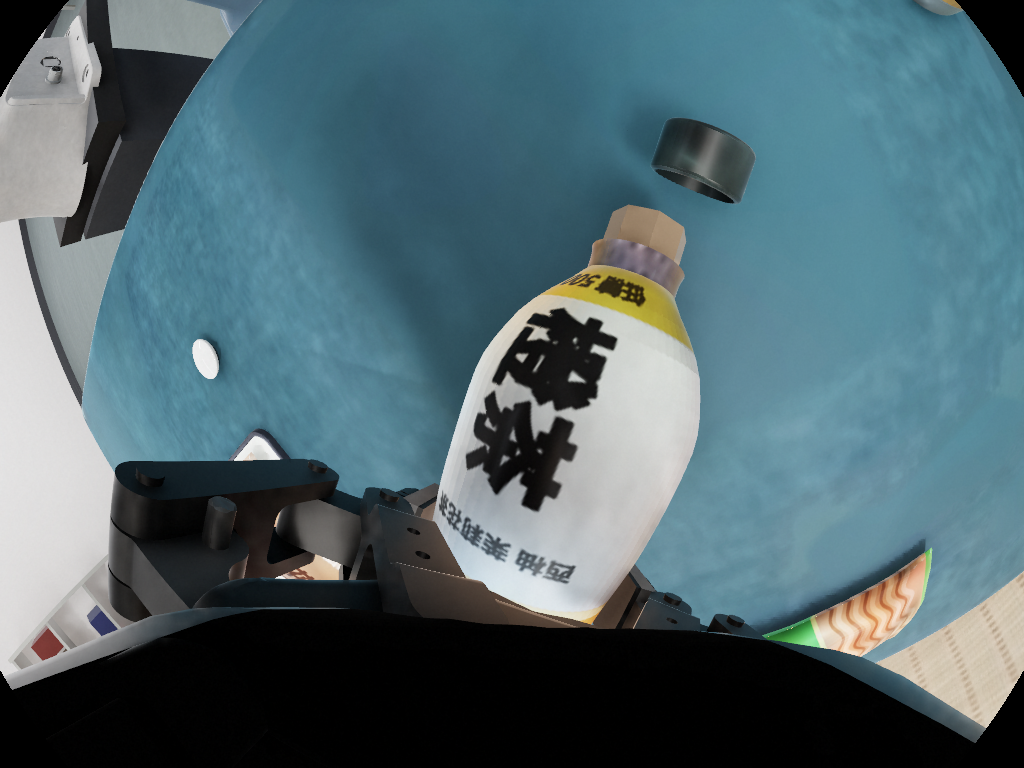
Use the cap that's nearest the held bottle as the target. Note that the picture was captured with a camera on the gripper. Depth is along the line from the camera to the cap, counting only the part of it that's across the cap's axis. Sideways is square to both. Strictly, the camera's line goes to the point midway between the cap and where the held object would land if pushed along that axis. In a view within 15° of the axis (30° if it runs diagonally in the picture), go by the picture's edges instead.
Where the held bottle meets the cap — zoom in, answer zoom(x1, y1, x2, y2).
zoom(560, 110, 940, 490)
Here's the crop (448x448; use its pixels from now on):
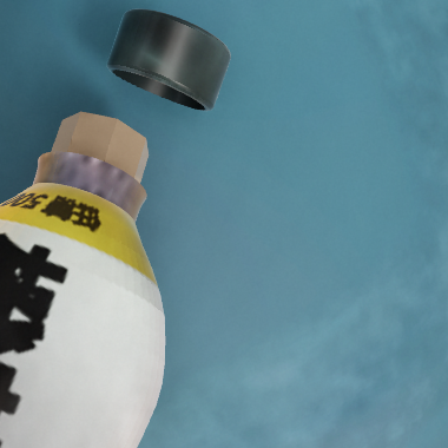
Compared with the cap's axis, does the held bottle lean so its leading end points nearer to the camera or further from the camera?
further
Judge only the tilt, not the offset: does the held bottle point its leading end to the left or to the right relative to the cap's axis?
left
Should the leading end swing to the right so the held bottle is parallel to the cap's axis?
yes
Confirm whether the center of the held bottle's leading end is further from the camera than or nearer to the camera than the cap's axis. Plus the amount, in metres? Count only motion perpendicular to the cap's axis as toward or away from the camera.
Unclear from this view: probably between 0.0070 m nearer and 0.0030 m further. A closer look or another angle would help.
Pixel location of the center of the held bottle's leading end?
(106, 137)
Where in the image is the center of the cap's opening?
(158, 89)
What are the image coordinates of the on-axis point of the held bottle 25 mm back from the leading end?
(77, 222)
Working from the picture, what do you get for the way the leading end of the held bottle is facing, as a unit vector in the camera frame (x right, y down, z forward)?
[0.36, -0.93, -0.05]
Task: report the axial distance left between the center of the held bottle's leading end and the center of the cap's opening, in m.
0.0174 m
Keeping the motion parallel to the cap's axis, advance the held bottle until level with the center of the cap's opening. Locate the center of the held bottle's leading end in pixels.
(127, 77)
